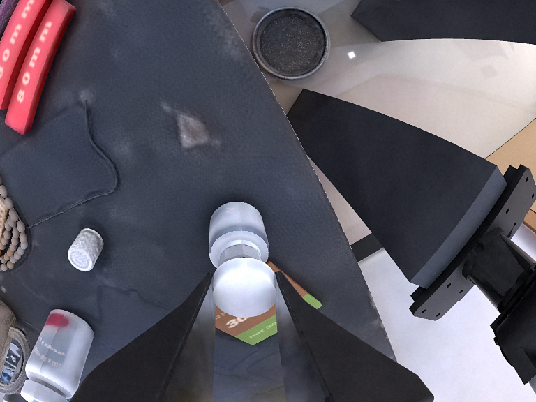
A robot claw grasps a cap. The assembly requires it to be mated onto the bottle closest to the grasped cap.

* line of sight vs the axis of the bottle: 43°
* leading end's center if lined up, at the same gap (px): (242, 287)

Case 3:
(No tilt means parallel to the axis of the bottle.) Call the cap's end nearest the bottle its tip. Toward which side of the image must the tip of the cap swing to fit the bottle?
Left
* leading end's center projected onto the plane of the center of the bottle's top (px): (242, 263)
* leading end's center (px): (244, 279)
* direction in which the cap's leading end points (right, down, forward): [-0.08, -0.44, 0.90]
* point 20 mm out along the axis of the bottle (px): (244, 303)
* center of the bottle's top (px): (241, 271)

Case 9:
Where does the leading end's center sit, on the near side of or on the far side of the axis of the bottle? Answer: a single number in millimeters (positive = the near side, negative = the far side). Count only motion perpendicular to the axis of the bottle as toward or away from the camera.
5.1
